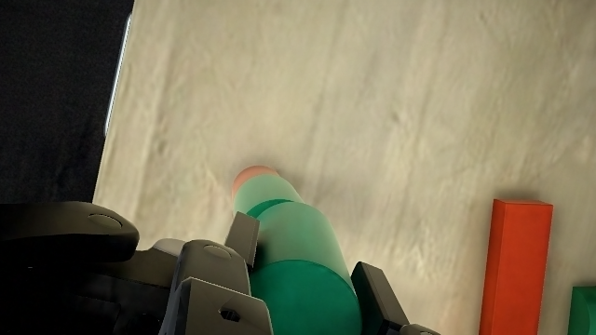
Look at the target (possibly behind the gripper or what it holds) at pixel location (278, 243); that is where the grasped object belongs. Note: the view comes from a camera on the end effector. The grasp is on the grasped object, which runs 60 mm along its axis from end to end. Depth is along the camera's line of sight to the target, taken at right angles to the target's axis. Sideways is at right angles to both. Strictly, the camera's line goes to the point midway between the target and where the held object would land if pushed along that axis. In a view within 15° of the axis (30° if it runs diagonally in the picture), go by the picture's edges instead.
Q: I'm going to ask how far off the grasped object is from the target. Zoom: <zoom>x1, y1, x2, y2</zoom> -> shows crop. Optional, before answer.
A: <zoom>180, 105, 410, 335</zoom>
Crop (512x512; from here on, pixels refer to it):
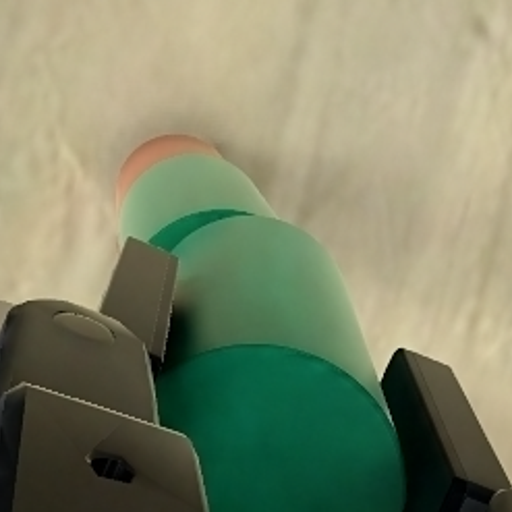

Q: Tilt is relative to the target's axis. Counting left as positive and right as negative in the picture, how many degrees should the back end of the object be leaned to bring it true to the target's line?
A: -6°

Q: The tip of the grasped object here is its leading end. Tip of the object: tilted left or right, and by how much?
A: Right by 6°

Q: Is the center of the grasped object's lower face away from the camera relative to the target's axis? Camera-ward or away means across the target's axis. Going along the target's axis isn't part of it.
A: Yes

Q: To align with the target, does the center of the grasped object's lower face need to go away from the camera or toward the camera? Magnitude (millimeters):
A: Toward, 2 mm
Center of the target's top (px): (220,308)
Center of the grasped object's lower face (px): (249,312)
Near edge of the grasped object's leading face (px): (214,220)
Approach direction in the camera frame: [-0.13, -0.13, 0.98]
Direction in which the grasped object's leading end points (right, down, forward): [-0.02, -0.14, 0.99]
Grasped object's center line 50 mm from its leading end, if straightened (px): (306,447)
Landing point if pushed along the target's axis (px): (247,309)
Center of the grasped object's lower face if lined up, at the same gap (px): (222,311)
